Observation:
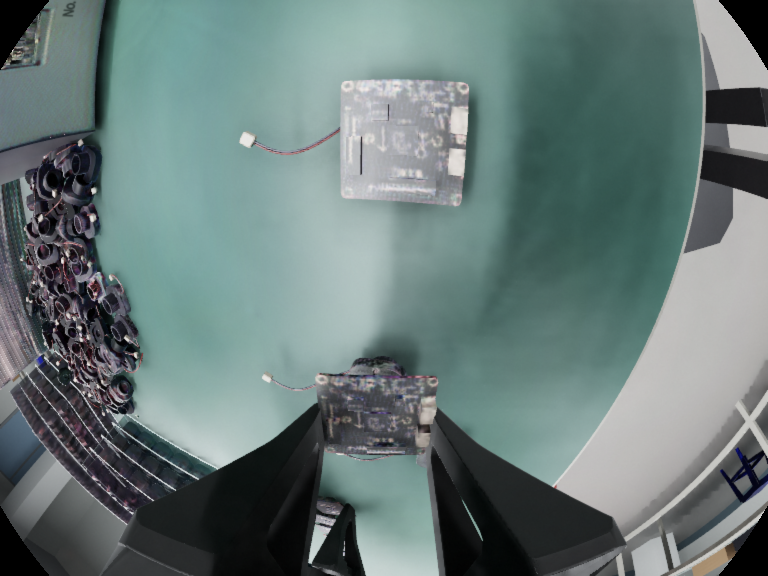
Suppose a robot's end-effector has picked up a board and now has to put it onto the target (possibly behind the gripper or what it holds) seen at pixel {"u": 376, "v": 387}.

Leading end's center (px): (375, 417)
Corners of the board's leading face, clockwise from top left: (315, 371), (437, 374), (424, 450), (325, 448)
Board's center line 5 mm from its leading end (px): (375, 427)
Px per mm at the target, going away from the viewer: 1.5
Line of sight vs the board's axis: 45°
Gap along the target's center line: 28 mm
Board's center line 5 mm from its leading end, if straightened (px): (372, 428)
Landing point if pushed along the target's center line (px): (390, 366)

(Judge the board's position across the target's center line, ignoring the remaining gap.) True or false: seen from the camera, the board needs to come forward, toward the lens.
False

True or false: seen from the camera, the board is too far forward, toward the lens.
True

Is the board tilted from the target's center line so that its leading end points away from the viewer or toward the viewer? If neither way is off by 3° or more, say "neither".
Away

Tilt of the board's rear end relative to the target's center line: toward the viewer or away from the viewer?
Toward

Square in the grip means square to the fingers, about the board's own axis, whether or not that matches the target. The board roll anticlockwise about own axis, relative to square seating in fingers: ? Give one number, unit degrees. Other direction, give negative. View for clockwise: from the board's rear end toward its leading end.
0

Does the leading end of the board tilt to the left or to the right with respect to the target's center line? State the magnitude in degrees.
Left, 11°

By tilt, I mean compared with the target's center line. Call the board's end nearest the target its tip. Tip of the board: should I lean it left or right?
Right.
